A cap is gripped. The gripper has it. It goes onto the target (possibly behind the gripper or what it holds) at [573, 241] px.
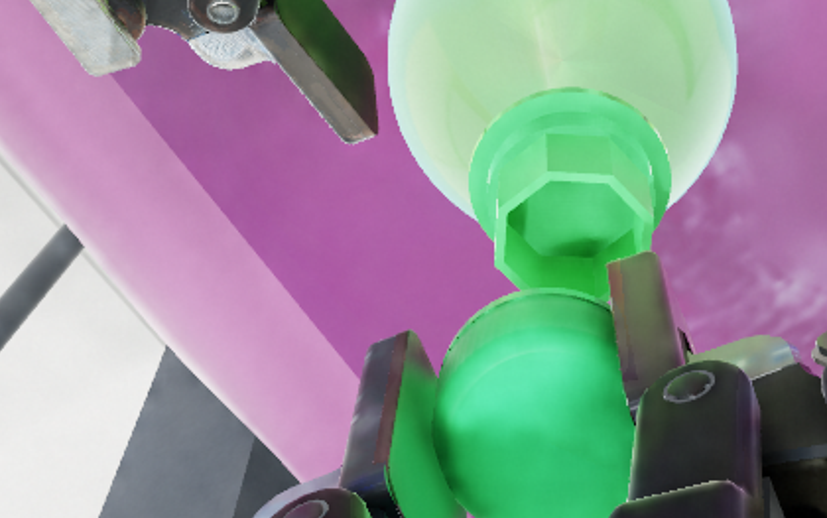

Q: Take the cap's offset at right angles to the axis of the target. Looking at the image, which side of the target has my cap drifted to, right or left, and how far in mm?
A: Left, 4 mm
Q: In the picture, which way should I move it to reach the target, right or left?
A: right
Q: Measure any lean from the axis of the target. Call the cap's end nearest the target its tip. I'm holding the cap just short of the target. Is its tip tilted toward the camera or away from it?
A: Away from the camera.
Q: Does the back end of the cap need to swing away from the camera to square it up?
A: Yes
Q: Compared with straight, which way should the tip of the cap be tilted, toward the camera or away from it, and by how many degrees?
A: Toward the camera, 14.3°
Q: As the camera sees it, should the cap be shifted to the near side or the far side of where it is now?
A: the near side
